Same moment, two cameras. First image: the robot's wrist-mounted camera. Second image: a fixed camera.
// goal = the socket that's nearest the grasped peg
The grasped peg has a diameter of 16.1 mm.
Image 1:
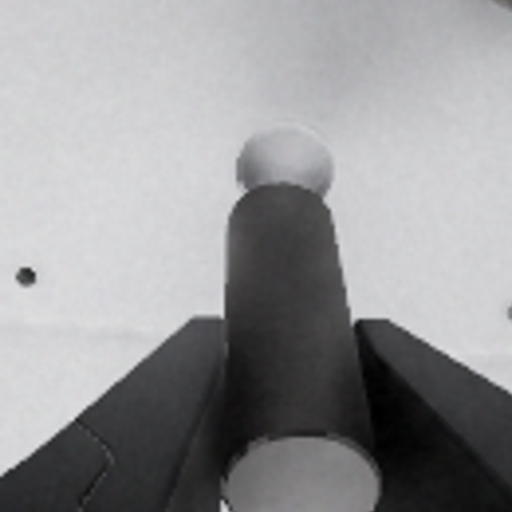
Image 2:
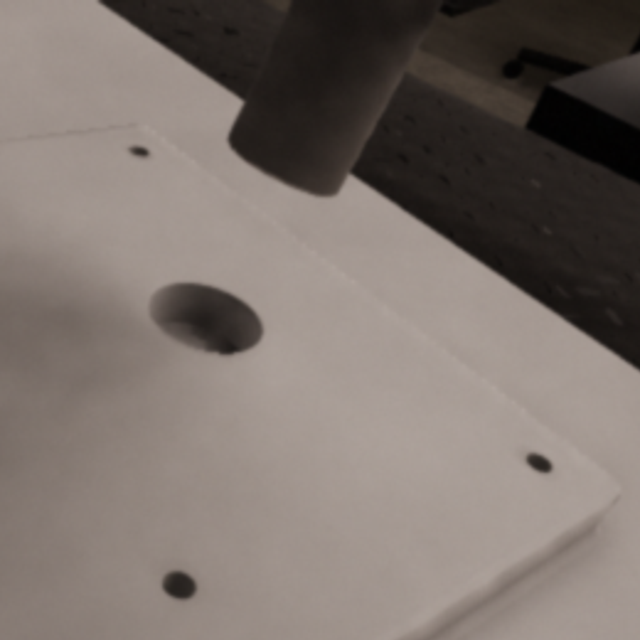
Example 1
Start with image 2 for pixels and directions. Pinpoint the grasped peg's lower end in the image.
(281, 168)
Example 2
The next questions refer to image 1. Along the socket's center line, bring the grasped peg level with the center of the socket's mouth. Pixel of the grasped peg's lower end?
(270, 183)
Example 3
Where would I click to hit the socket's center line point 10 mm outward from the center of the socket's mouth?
(289, 186)
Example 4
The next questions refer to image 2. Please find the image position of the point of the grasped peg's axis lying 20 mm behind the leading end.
(359, 14)
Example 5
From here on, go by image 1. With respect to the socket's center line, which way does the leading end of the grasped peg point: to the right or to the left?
right
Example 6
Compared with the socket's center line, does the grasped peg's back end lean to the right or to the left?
left
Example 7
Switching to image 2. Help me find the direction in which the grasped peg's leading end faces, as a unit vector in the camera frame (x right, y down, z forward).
[-0.40, 0.77, 0.51]
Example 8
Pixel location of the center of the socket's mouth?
(205, 316)
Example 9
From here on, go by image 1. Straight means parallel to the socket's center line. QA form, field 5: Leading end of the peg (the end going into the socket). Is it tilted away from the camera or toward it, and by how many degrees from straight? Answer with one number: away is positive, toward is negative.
-13°
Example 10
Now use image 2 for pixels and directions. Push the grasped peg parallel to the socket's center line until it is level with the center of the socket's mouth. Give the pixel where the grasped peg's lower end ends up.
(228, 321)
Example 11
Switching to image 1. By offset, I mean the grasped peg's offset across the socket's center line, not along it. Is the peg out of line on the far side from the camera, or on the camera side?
On the far side from the camera, 1.5 mm.
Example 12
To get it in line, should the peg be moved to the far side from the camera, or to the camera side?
To the camera side, 1.5 mm.
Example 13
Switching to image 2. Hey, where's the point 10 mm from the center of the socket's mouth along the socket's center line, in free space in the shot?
(224, 257)
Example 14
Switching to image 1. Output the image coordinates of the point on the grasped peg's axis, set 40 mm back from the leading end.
(295, 423)
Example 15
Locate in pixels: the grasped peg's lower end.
(279, 227)
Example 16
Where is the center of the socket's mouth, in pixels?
(285, 171)
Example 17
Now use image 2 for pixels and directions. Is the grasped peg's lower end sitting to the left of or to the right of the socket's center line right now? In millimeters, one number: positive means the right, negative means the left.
3.4
